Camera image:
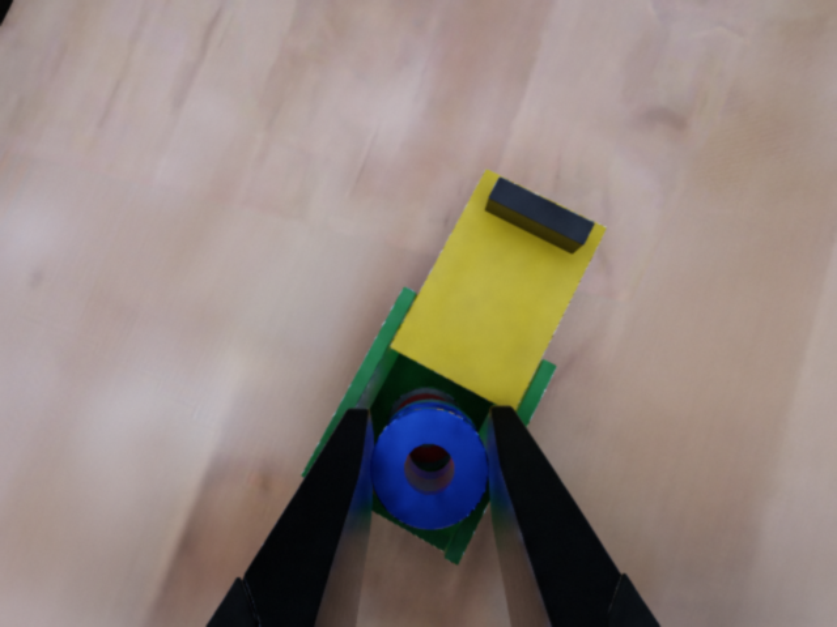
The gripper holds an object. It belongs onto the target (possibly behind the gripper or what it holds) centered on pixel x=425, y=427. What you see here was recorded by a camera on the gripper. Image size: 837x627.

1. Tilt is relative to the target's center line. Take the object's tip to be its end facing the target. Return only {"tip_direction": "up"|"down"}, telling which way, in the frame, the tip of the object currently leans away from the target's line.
{"tip_direction": "up"}
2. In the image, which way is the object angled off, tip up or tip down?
Tip up
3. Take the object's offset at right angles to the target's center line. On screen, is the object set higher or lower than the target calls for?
lower
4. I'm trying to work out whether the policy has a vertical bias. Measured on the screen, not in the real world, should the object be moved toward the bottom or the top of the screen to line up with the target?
Top
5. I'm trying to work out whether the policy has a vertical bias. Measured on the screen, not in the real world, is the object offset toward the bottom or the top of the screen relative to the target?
Bottom
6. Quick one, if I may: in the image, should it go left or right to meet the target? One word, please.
left
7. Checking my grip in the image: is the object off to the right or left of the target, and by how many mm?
Right, 1.2 mm
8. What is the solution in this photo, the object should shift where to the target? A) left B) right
A
